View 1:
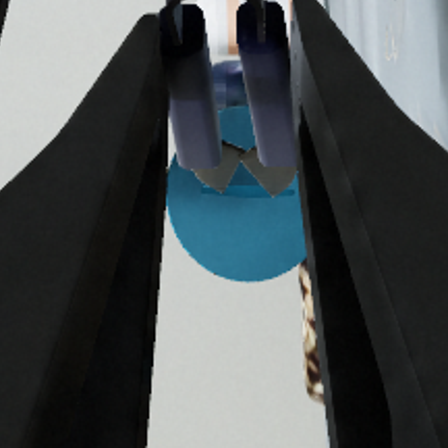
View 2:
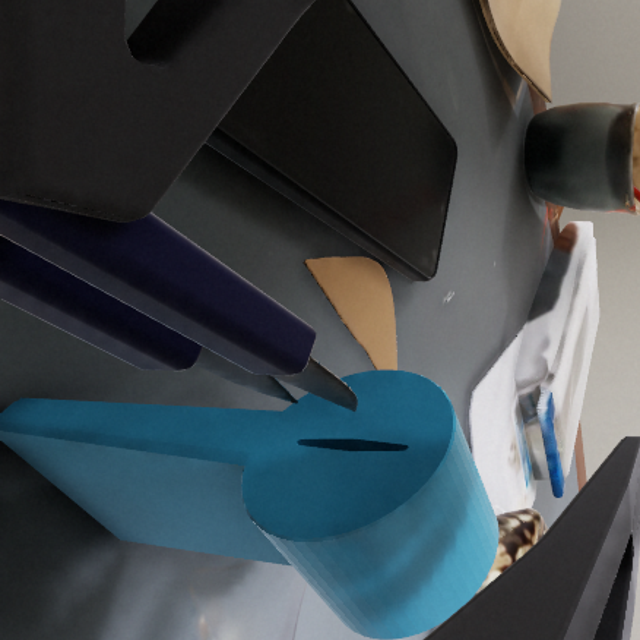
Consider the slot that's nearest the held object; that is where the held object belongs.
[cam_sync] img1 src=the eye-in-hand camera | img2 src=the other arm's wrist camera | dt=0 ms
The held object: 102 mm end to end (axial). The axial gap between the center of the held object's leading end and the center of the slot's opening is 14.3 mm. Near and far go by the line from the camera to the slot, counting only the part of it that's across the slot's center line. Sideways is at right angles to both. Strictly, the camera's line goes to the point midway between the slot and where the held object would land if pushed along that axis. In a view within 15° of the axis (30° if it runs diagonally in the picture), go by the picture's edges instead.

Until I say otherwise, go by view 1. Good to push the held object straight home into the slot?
Not yet. Swing the held object's rear end 3 degrees right and 20 degrees down in the image, pivoting on its leading end. Move the held object 0.7 mm down in the image. Then slide it straight in.

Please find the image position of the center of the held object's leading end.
(248,195)

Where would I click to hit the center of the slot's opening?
(247,191)

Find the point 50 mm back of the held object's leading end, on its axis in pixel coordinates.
(235,118)

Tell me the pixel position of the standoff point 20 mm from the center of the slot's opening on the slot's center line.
(249,201)

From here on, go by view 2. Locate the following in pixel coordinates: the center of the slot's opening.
(352,445)

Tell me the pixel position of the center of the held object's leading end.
(327,406)

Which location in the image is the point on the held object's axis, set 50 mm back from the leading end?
(154,302)

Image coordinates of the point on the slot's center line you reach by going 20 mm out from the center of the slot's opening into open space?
(317,385)

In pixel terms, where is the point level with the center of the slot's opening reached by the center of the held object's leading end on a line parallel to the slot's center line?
(351,447)

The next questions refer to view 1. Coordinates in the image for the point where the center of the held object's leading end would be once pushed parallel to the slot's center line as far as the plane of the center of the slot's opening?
(246,188)
